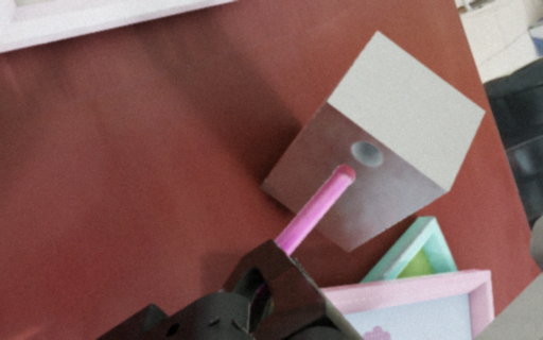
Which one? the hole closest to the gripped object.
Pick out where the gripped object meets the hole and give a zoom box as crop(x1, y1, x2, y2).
crop(280, 70, 430, 220)
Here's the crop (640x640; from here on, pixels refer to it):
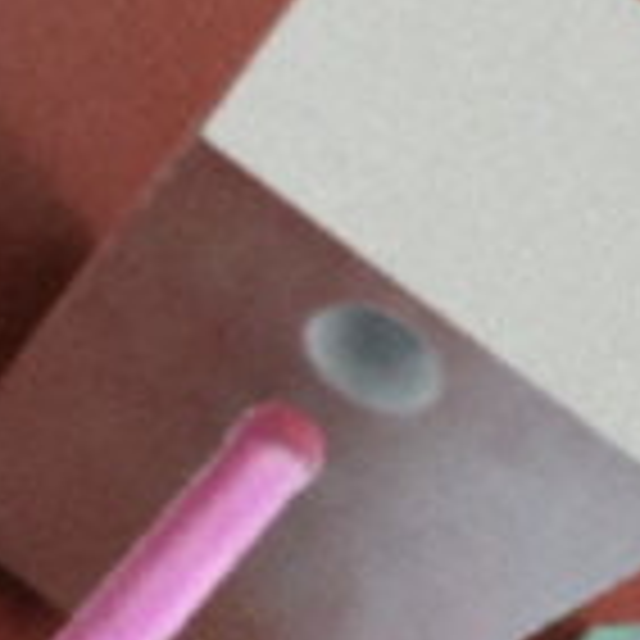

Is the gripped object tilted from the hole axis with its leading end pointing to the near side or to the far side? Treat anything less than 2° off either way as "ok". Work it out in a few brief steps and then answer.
If it were straight, the gripped object would be seen about 54° from end-on
It's seen about 66° from end-on
Its tail end leans 66 - 54 = 12° to the far side, so its leading end points to the near side
So: near side

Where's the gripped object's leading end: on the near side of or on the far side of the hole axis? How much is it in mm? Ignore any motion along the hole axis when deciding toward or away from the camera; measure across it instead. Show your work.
Leading end at (294, 426), hole at (371, 358)
Gap along the axis ≈ 13.4 mm
Pushed straight in, it lands at (358, 323)
Its miss has a component of 23.9 px to the near side
Scale that way ≈ 6.91 px/mm
Offset = 23.9 / 6.91 = 3.5 mm
So: 3.5 mm to the near side

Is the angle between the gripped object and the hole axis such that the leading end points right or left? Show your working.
Leading end at (294, 426)
20 mm back along its center line: (153, 592)
If it were straight, that would be at (191, 594)
The difference has a component of 34.9 px left
At about 12.06 px/mm, that's 34.9 / 12.06 = 2.9 mm
Its tail end leans asin(2.9 / 20) = 8° that way, so its leading end points right
So: right
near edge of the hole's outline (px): (395, 319)
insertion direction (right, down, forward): [0.50, -0.69, 0.52]
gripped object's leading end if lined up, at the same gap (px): (309, 461)
